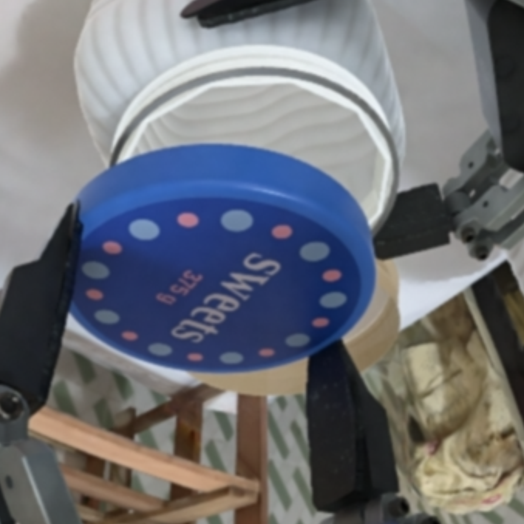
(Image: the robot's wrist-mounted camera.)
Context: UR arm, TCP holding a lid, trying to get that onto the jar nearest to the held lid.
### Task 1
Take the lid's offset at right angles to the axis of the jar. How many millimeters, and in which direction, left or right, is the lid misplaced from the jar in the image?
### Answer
11.6 mm, left
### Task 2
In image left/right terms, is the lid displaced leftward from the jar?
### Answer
Yes
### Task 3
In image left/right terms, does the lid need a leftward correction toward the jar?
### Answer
No
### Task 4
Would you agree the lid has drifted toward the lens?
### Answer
No
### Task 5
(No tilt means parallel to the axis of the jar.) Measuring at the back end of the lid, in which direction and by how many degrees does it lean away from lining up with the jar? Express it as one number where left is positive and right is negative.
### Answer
+1.8°
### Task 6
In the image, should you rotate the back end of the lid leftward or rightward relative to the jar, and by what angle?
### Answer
Rightward, 1.8°
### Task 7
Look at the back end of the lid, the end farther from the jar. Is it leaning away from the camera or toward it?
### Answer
Away
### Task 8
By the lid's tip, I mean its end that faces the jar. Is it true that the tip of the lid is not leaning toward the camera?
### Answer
No
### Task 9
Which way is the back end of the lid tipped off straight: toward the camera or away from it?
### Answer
The back end is tipped away from the camera.
